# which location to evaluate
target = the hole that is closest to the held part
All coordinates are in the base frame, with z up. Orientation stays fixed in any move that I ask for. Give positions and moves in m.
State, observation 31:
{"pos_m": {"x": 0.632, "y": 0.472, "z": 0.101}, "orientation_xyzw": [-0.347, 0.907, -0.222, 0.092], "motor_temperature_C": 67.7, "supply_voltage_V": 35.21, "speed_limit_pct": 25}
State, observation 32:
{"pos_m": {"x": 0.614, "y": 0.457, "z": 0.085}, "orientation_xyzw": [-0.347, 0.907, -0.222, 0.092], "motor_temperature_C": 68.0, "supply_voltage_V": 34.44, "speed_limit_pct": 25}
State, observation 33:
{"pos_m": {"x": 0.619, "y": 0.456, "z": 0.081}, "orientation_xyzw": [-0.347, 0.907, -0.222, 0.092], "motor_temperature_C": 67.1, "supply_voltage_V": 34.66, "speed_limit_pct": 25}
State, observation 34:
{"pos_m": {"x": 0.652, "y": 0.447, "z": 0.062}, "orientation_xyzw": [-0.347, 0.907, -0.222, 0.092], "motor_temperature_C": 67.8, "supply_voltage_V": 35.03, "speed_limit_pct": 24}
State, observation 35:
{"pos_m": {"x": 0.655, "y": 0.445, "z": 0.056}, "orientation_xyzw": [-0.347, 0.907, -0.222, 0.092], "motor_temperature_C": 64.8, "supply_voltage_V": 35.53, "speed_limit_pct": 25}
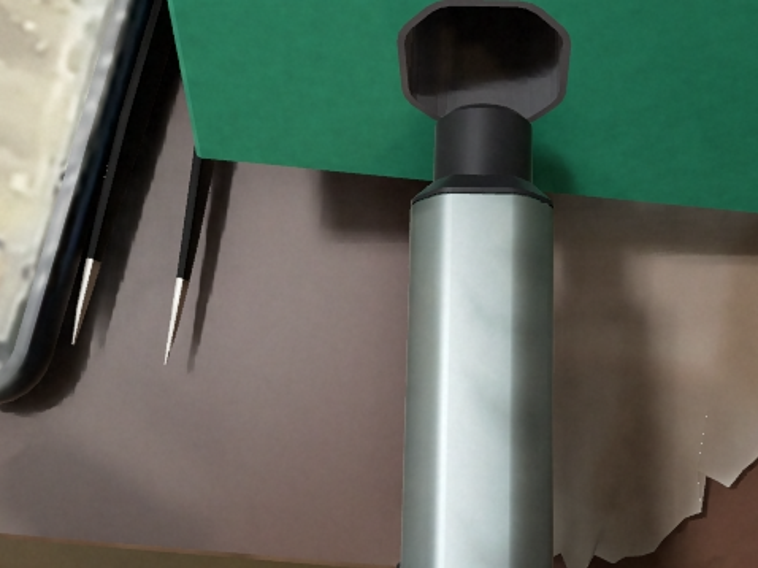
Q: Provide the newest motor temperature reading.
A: 64.8 C
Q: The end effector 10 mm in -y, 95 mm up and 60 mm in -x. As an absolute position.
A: {"x": 0.595, "y": 0.435, "z": 0.151}
